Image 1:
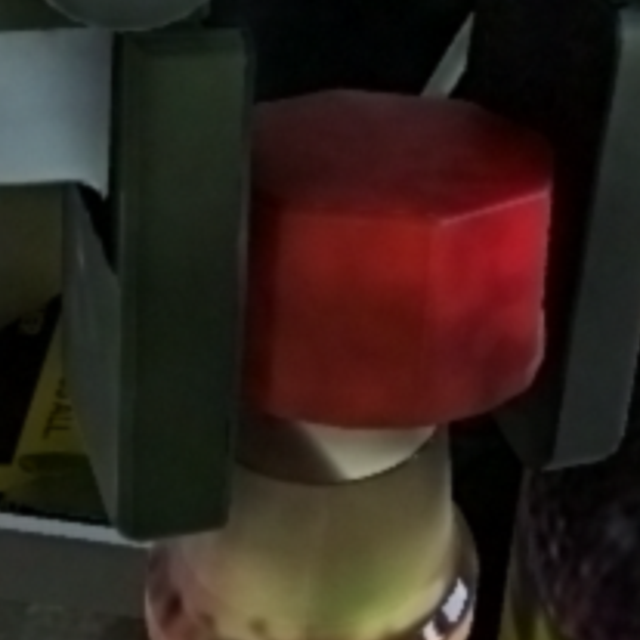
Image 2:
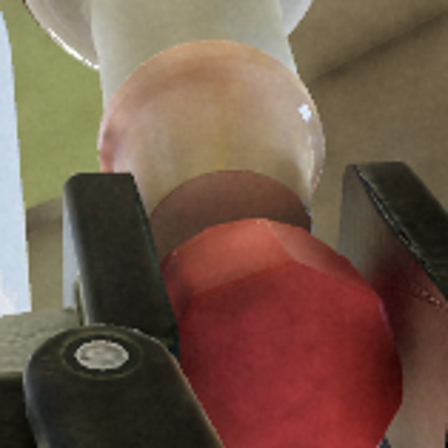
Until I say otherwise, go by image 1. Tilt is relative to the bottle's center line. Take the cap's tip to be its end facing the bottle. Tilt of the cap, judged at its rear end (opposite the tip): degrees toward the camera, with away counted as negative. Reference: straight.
-15°
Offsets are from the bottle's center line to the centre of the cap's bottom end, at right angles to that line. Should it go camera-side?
No.
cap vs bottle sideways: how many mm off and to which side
3.0 mm, right
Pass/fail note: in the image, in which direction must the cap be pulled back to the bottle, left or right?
Left
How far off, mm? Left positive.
-3.0 mm
